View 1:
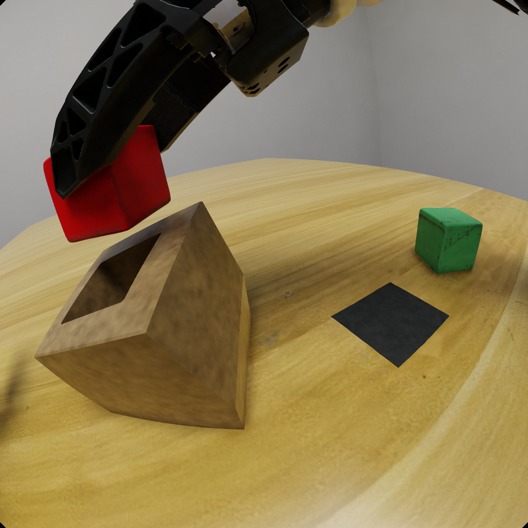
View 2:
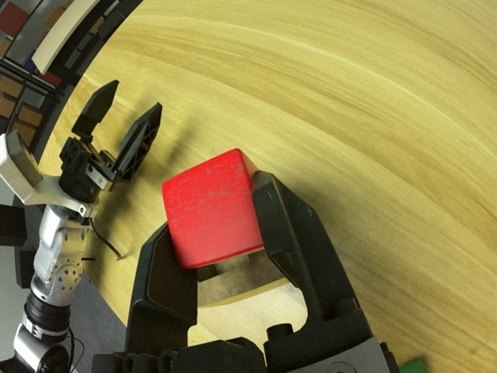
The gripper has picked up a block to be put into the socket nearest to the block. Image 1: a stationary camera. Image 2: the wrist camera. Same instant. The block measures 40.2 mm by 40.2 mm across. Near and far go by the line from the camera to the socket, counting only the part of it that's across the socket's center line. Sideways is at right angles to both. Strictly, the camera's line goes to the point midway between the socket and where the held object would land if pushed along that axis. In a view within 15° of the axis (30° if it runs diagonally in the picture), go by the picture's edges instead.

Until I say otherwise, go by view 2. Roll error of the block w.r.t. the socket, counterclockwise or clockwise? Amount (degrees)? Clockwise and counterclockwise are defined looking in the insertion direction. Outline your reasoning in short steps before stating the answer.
Across its leading end, its midline runs from [230, 185] to [251, 253]
Matched to the socket, that would run from [227, 186] to [254, 251]
So it's rolled about 6° clockwise
=> 6° clockwise
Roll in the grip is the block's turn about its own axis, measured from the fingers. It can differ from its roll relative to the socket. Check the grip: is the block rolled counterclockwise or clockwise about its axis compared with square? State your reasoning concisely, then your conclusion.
Across its leading end, its midline runs from [230, 185] to [251, 253]
Square in the fingers, that would run from [228, 186] to [254, 251]
So it's rolled about 5° clockwise
=> clockwise
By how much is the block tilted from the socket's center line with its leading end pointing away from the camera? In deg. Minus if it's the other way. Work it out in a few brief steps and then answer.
If it were straight, the block would be seen about 35° from end-on
It's seen about 20° from end-on
Its rear end leans 35 - 20 = 15° closer to the camera, so its leading end points farther from the camera
=> +15
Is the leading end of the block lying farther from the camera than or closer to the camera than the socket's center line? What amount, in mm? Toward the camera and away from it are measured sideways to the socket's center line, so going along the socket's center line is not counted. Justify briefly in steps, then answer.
View 2: leading end at [240, 218], socket at [214, 243]
View 1: leading end at [120, 221], socket at [108, 277]
Let g be the gap along the axis, d the offset away from view 2's camera, and s the offset downward in view 2
s ≈ -18.9 mm
In view 2 it looks -11.5 mm out along the axis: 0.63 g + 0.77 d + 0.08 s = -11.5
In view 1 it looks 16.4 mm out along the axis: 0.96 g - 0.02 d - 0.28 s = 16.4
Solving: g = 11.1 mm, d = -22.1 mm
=> 22.1 mm closer
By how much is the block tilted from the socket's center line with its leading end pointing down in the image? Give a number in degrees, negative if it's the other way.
-5
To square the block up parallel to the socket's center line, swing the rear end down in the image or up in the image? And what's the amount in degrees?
5° up
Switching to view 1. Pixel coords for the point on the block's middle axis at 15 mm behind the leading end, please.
[111, 191]
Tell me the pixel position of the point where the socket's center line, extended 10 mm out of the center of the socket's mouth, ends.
[93, 258]
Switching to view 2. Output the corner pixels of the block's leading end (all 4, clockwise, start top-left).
[201, 197], [262, 172], [286, 241], [219, 262]
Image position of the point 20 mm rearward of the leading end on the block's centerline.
[226, 214]
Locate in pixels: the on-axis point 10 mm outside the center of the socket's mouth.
[204, 241]
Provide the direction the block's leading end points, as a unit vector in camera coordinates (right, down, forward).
[0.30, 0.21, 0.93]
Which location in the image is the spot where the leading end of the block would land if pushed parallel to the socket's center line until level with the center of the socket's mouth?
[250, 222]
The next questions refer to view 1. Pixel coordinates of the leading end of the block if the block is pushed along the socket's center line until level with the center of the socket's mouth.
[133, 239]
